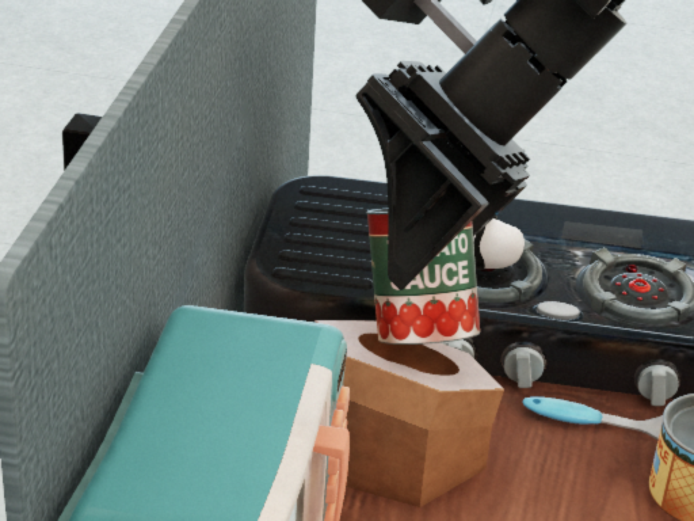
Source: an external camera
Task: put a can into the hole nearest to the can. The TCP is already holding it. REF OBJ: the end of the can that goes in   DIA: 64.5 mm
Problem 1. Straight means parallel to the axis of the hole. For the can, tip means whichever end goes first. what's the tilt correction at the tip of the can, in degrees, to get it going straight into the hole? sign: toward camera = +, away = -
-6°
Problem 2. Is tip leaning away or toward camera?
toward
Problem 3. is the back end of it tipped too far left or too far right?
left
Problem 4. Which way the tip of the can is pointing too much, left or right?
It points too much to the right.
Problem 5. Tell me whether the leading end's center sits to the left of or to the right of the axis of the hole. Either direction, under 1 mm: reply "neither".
right
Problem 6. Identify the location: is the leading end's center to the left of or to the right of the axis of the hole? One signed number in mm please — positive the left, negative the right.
-9
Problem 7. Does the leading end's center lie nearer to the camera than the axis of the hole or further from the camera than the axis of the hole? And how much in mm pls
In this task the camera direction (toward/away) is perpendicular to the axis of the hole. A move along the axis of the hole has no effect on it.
Hard to tell from this view: somewhere between 9 mm nearer and 5 mm further. I'd look again from closer, or from another side.
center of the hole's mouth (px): (408, 353)
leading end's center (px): (429, 336)
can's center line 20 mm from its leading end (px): (426, 305)
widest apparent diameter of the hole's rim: 106 px
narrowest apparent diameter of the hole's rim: 27 px
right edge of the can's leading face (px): (480, 333)
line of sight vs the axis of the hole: 75°
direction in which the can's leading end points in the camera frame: [0.08, 0.99, 0.08]
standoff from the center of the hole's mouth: 15 mm
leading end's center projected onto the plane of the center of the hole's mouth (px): (421, 359)
